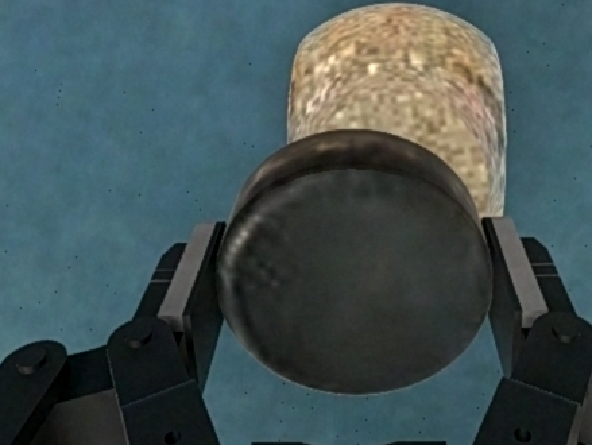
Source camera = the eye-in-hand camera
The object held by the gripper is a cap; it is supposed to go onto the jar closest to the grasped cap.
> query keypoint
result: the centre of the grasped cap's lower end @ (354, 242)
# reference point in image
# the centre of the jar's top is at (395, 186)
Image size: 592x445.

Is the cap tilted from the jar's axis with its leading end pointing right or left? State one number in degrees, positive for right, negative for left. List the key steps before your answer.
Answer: Leading end at (354, 242)
10 mm back along its center line: (353, 266)
If it were straight, that would be at (351, 259)
The difference has a component of 2.6 px right
At about 4.07 px/mm, that's 2.6 / 4.07 = 0.6 mm
Its back end leans asin(0.6 / 10) = 3° that way, so its leading end points left
So: -3
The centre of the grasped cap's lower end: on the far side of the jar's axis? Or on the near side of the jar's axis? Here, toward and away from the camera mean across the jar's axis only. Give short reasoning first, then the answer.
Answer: Leading end at (354, 242), jar at (395, 186)
Gap along the axis ≈ 22.2 mm
Pushed straight on, it lands at (359, 210)
Its miss has a component of 27.2 px to the far side
Scale that way ≈ 3.29 px/mm
Offset = 27.2 / 3.29 = 8.3 mm
So: far side
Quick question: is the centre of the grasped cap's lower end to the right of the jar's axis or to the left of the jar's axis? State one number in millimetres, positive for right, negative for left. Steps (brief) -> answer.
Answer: Leading end at (354, 242), jar at (395, 186)
Gap along the axis ≈ 22.2 mm
Pushed straight on, it lands at (359, 210)
Its miss has a component of 34.0 px left
Scale that way ≈ 3.44 px/mm
Offset = 34.0 / 3.44 = 9.9 mm
So: -9.9
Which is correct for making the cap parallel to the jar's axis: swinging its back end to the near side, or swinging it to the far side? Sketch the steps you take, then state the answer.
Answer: Leading end at (354, 242)
10 mm back along its center line: (353, 266)
If it were straight, that would be at (351, 259)
The difference has a component of 7.5 px to the far side
At about 3.84 px/mm, that's 7.5 / 3.84 = 2.0 mm
Its back end leans asin(2.0 / 10) = 12° that way, so its leading end points to the near side
So: near side
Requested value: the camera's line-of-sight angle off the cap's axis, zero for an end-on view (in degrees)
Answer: 35
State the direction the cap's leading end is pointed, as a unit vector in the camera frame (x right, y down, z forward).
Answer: [0.03, -0.33, 0.94]
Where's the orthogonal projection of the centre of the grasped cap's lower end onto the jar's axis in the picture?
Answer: (394, 215)
